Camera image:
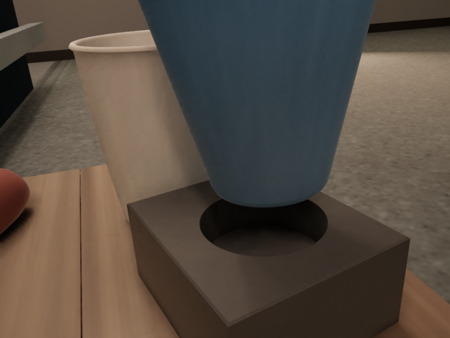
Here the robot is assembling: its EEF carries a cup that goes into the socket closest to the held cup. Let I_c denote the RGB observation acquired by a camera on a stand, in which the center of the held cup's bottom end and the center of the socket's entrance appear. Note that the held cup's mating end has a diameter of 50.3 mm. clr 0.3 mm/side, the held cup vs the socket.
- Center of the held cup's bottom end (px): (269, 182)
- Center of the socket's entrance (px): (262, 218)
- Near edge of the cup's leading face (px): (270, 210)
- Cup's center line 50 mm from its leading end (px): (259, 41)
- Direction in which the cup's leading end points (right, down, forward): [0.10, 0.91, 0.39]
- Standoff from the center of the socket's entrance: 19 mm
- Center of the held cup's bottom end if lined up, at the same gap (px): (261, 175)
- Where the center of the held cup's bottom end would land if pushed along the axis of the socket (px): (269, 227)
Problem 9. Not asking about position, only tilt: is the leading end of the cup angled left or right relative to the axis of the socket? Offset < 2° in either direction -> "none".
Right
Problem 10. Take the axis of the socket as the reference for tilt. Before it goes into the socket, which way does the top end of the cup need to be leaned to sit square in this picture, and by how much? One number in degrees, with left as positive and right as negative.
-3°
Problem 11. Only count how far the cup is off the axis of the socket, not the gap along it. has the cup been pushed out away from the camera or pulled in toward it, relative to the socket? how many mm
pulled in toward the camera, 7 mm
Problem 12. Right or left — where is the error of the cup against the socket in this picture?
Right
